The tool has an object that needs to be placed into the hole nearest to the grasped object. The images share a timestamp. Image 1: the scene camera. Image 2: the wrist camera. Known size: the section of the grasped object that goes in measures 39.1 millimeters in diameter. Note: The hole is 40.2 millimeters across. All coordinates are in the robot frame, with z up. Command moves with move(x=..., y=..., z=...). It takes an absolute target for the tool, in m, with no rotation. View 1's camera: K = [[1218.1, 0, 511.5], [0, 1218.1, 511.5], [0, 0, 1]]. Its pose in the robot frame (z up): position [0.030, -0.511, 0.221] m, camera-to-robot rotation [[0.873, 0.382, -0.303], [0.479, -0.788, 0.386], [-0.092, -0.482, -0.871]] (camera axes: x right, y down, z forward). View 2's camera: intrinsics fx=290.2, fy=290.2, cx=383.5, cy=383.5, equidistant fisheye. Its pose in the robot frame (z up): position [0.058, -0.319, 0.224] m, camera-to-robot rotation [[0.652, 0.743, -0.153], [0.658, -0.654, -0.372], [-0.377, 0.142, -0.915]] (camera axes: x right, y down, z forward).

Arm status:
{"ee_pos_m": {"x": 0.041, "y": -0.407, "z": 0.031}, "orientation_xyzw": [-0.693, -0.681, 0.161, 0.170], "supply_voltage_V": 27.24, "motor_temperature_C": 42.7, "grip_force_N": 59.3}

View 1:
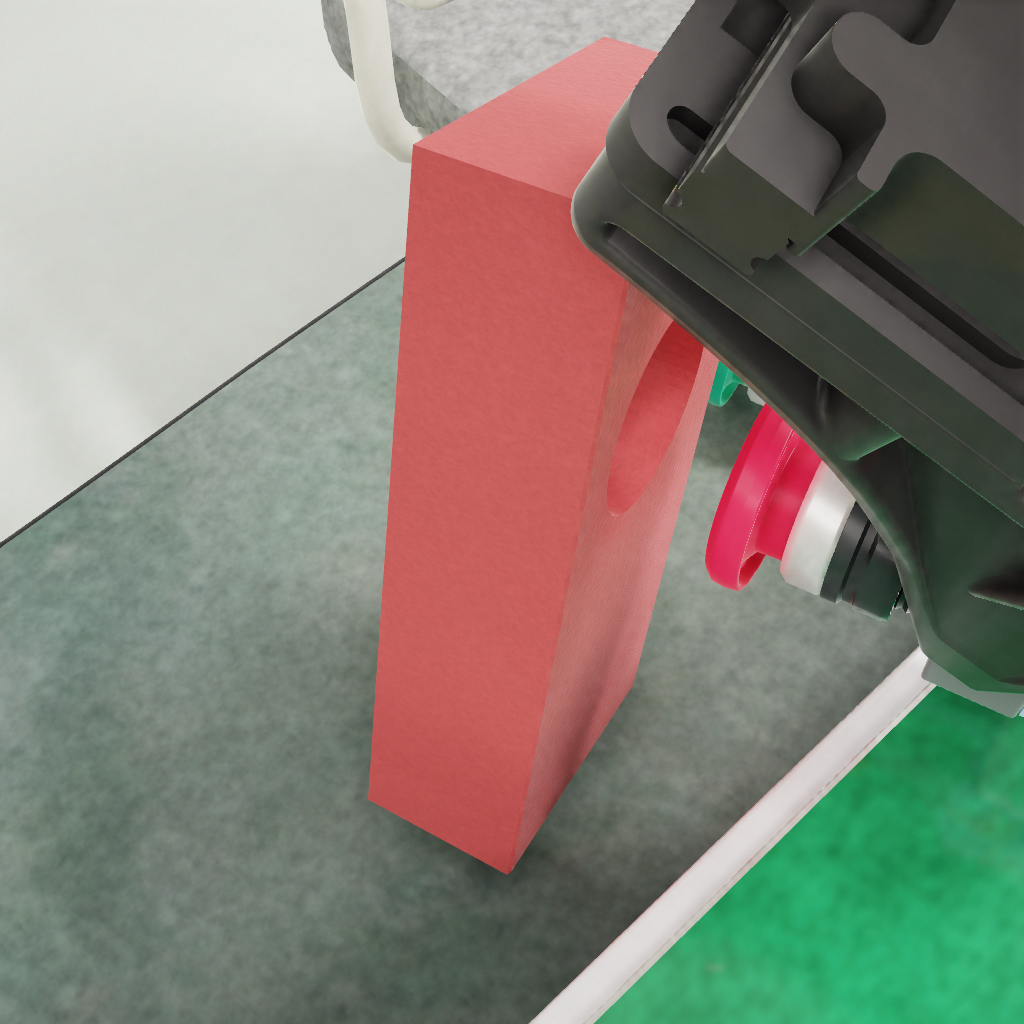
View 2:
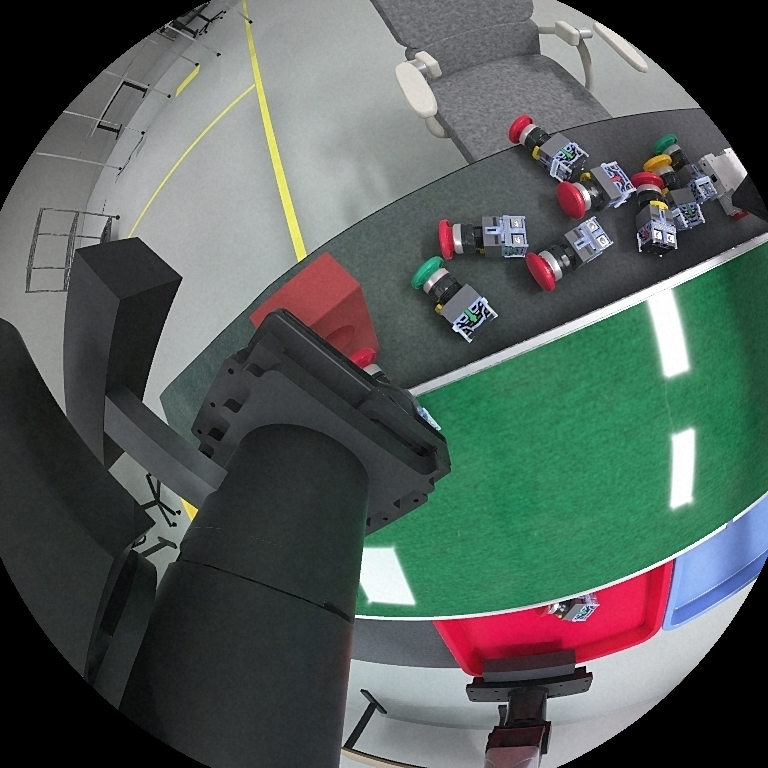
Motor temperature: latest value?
42.7 C

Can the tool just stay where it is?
move(x=0.041, y=-0.407, z=0.031)
